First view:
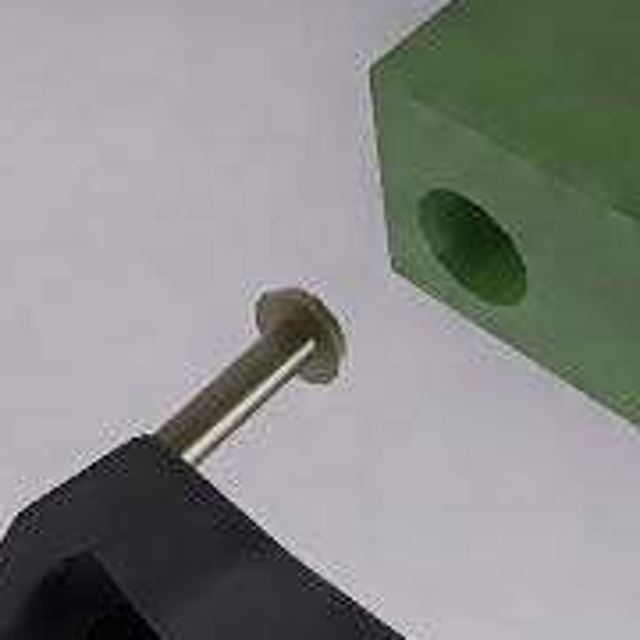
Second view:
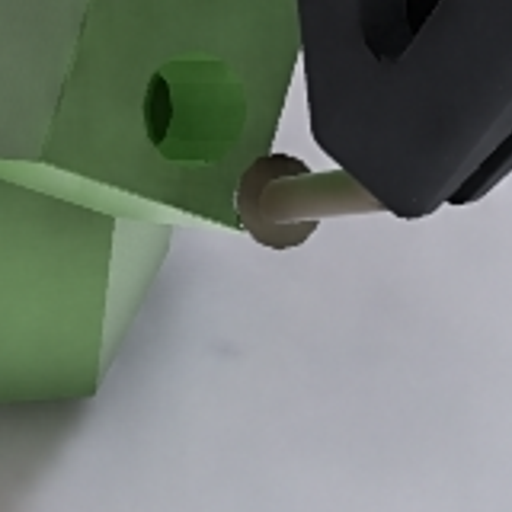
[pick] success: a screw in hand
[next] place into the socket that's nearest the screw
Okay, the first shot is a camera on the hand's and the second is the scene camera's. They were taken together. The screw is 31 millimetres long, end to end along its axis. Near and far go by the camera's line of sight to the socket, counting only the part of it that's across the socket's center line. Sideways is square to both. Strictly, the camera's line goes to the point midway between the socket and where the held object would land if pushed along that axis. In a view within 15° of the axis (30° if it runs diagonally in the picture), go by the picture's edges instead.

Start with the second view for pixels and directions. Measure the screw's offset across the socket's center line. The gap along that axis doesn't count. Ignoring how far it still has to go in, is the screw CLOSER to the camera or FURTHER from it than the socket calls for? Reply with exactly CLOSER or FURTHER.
FURTHER
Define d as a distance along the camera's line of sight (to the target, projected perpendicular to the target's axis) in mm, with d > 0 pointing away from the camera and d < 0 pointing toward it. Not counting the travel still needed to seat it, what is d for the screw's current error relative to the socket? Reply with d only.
2.7
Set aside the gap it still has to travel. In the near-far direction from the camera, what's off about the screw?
It's too far from the camera.
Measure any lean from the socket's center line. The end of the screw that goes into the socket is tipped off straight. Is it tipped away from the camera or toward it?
away
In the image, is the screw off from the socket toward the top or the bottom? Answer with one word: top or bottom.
bottom
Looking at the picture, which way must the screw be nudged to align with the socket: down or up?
Up
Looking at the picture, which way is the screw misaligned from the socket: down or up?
Down
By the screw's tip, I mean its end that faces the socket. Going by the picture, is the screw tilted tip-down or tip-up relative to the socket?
tip-down
